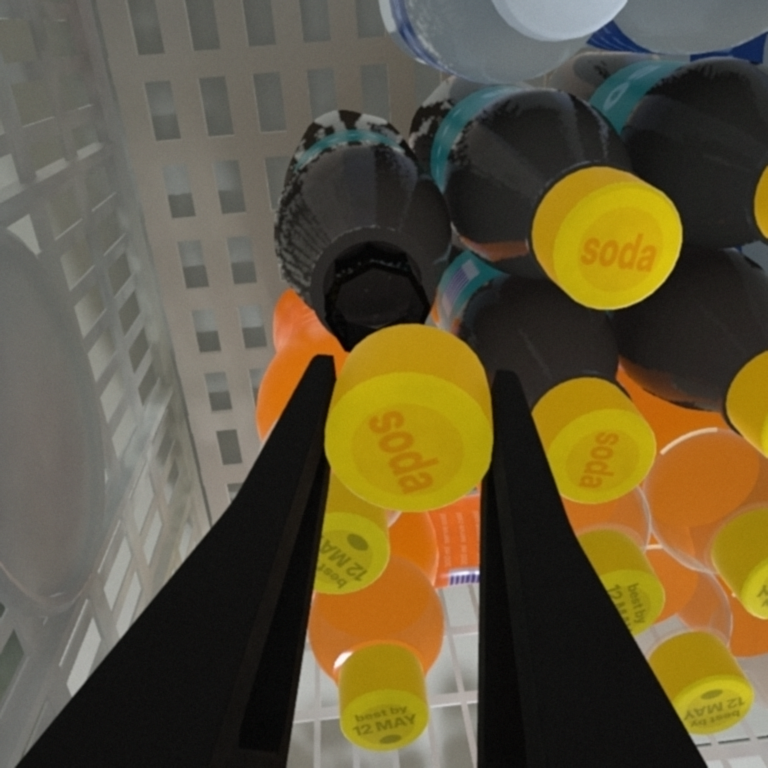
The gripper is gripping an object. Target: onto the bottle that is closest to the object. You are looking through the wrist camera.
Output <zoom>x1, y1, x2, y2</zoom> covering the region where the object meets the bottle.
<zoom>270, 230, 570, 530</zoom>
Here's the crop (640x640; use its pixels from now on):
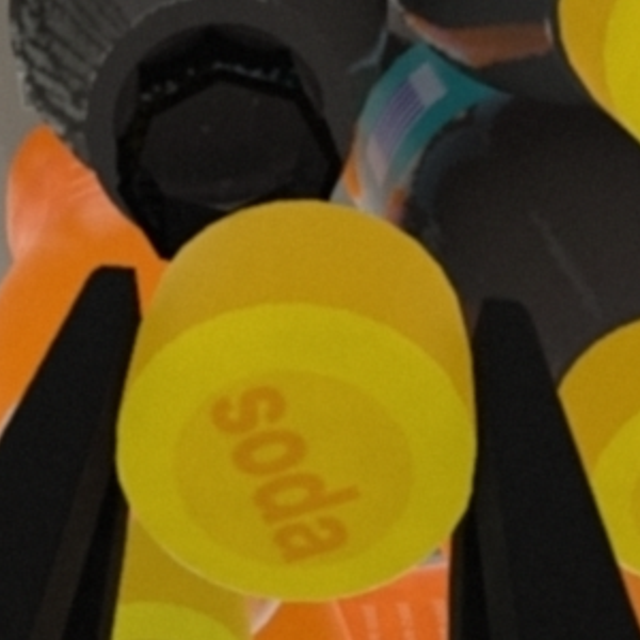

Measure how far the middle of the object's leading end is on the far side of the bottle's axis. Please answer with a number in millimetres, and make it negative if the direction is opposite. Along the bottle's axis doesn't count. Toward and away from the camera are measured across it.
5.6

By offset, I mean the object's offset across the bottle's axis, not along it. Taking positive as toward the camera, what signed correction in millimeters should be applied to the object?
+5.6 mm

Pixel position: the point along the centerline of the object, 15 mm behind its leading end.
[295, 442]

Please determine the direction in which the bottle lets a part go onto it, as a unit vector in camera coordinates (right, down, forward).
[-0.08, -0.45, 0.89]

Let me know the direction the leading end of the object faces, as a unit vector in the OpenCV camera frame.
[0.08, -0.49, 0.87]

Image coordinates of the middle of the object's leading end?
[304, 345]

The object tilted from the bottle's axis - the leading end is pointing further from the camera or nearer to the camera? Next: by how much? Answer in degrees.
Nearer, 1°

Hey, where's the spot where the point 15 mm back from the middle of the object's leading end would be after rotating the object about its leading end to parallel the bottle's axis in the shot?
[326, 434]

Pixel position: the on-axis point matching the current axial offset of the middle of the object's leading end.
[253, 297]

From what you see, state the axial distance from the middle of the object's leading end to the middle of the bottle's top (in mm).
28.3 mm

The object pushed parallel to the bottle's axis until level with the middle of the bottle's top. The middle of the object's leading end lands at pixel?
[273, 219]

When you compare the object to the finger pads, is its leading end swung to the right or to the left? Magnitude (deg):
0°

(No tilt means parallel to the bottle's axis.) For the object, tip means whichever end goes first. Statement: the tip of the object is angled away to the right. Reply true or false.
true

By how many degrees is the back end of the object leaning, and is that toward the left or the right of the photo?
9°, toward the left.

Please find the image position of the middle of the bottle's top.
[230, 177]
